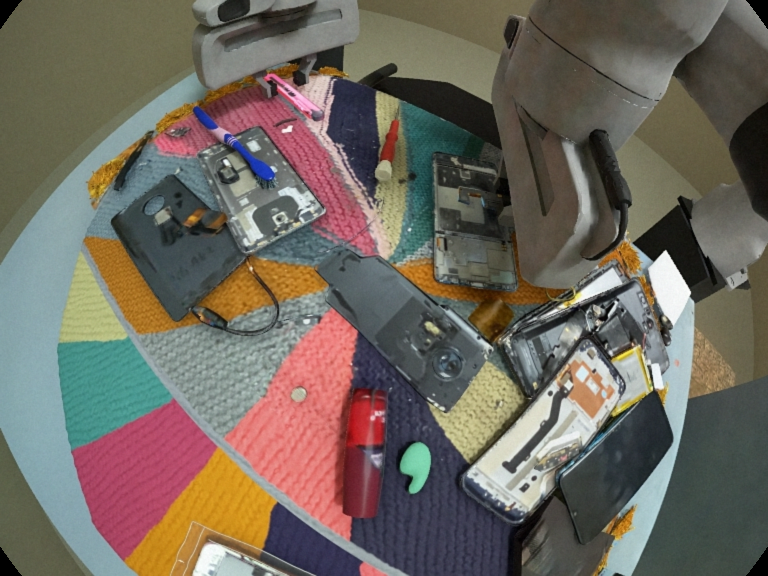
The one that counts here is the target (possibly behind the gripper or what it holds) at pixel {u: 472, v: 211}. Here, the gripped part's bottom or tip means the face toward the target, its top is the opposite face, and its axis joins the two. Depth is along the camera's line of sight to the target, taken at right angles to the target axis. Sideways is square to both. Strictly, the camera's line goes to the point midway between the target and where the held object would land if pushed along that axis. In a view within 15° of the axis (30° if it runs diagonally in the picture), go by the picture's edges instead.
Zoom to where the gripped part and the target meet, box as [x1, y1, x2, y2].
[380, 80, 620, 320]
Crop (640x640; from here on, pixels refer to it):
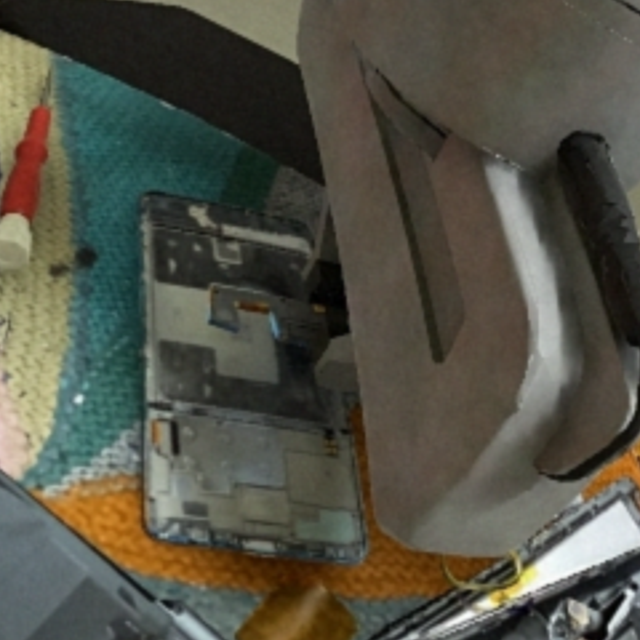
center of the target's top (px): [247, 350]
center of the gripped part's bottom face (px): [300, 324]
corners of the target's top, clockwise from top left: [138, 186], [316, 223], [371, 565], [142, 537]
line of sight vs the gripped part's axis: 44 degrees
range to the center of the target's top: 30.2 cm
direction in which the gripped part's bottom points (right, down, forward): [-0.09, 0.35, 0.93]
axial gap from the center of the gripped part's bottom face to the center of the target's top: 18 mm
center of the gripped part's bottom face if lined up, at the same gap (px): [265, 318]
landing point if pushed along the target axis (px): [281, 355]
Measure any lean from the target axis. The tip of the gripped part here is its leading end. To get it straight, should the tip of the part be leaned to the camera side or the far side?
Lean it 3° to the camera side.
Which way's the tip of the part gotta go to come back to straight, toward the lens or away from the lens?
Toward
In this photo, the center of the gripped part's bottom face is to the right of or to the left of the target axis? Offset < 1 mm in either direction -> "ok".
right
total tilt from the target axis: 3 degrees
